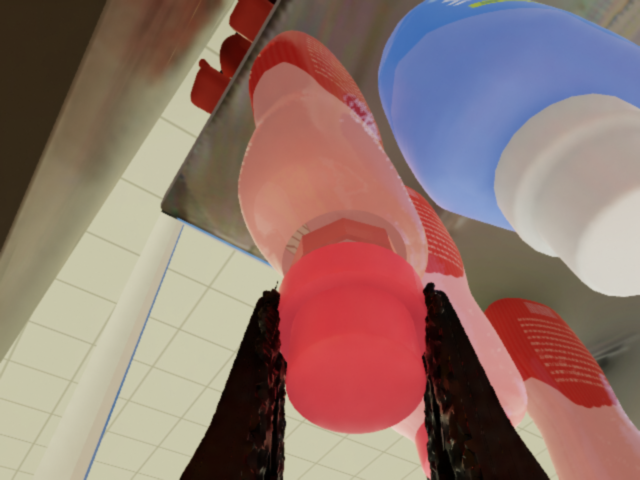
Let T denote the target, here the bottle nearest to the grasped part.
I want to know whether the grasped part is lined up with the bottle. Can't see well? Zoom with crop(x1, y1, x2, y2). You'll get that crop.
crop(170, 160, 480, 470)
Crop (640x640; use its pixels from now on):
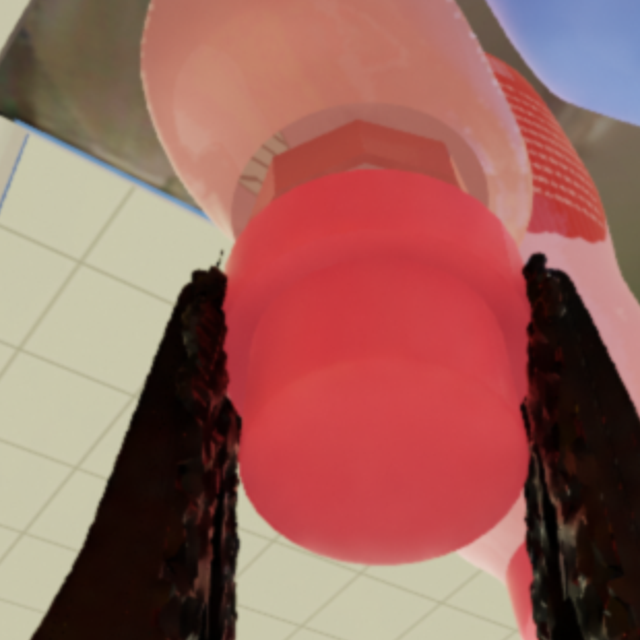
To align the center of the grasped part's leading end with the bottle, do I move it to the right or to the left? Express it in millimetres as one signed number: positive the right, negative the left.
0.3
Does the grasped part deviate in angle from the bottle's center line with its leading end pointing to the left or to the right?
Right
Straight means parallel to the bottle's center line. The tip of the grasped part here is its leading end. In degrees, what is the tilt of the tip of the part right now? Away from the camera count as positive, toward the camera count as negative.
+5°
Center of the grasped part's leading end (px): x=373, y=302
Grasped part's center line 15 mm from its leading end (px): x=378, y=388
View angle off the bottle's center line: 39°
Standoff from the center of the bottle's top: 8.9 mm
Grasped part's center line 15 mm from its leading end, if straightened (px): x=390, y=396
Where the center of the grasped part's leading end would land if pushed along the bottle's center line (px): x=365, y=255
